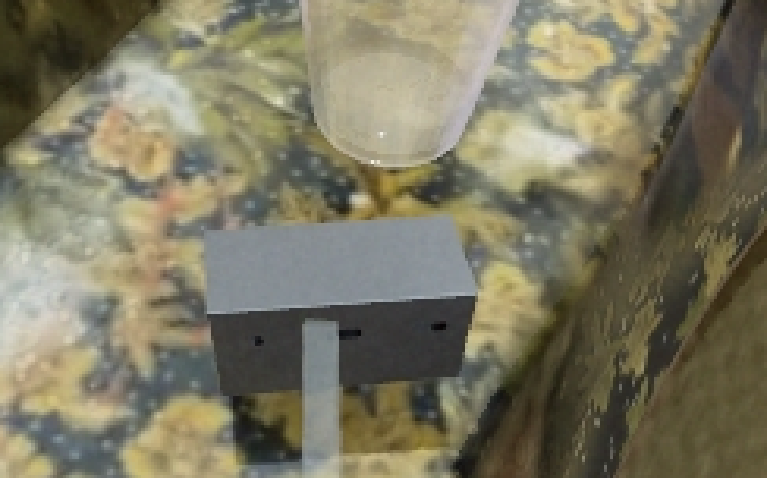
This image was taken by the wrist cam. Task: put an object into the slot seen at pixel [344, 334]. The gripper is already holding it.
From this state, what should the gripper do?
Swing the object's back end 7° right and 9° to the near side, pivoting on its leading end. Turn it 7° counterclockwise, as seen from its back end. Move the object 4.2 mm right and 7.8 mm to the far side. Then push it straight in.
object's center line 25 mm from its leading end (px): (321, 436)
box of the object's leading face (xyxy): [303, 317, 338, 325]
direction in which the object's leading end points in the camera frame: [-0.02, -0.88, 0.48]
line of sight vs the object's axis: 55°
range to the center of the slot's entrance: 15.3 cm
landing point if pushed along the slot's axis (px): (319, 311)
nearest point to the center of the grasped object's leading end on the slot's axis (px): (346, 344)
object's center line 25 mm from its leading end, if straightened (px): (336, 422)
